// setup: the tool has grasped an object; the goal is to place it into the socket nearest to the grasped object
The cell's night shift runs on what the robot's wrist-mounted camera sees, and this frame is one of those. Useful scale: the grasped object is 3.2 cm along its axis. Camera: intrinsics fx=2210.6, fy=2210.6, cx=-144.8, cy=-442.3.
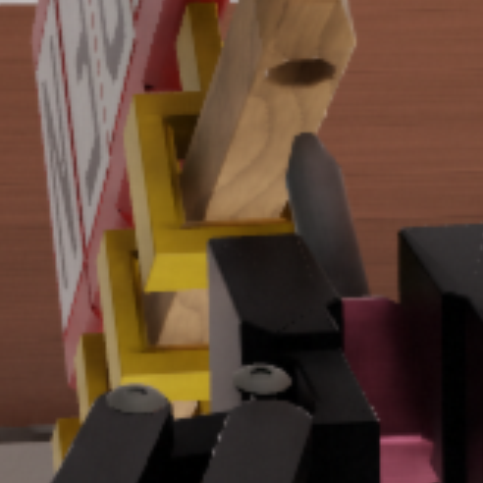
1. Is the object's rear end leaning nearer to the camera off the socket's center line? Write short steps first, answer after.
If it were straight, the object would be seen about 70° from end-on
It's seen about 61° from end-on
Its rear end leans 70 - 61 = 9° nearer to the camera, so its leading end points further from the camera
So: Yes
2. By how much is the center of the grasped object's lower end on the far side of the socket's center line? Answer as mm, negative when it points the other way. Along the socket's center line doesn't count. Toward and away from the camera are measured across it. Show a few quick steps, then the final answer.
Leading end at [304, 136], socket at [299, 73]
Gap along the axis ≈ 6.6 mm
Pushed straight in, it lands at [292, 70]
Its miss has a component of 4.2 px nearer to the camera
Scale that way ≈ 3.94 px/mm
Offset = 4.2 / 3.94 = 1.1 mm
So: -1.1
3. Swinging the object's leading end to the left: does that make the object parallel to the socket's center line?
No
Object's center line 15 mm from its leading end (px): [337, 284]
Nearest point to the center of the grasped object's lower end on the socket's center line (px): [311, 139]
